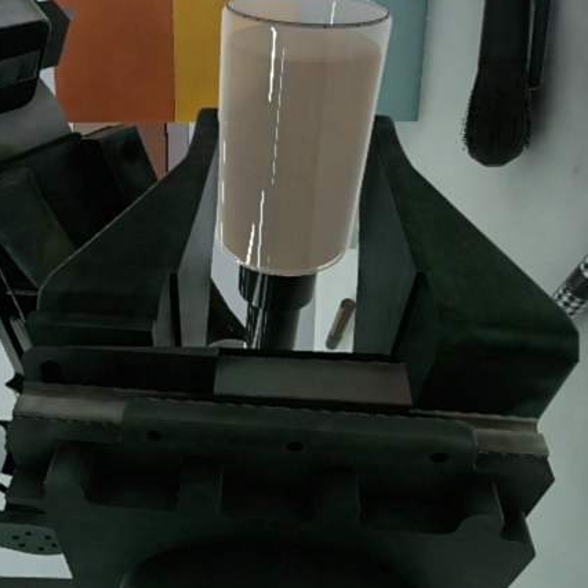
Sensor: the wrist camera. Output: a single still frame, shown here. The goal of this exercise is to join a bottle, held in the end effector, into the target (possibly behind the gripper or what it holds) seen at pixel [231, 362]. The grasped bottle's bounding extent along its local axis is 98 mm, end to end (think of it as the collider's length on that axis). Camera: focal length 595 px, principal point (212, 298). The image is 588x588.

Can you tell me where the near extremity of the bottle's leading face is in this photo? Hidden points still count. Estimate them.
(269, 360)

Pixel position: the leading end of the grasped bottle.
(270, 343)

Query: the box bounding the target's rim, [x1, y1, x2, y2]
[200, 340, 262, 385]

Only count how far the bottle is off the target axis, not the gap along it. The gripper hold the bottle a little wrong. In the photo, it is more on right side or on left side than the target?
Right side

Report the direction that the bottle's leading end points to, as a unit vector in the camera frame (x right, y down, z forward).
[-0.03, 0.80, 0.59]

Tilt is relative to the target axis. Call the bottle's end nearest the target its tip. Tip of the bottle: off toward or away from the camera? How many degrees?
Toward, 4°

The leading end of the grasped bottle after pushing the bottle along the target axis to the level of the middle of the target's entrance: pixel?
(265, 378)

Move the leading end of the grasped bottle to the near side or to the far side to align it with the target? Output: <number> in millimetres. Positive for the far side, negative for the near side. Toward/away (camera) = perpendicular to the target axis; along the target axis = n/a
5.5

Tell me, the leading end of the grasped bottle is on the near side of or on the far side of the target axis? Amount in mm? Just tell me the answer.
Near side, 5.5 mm
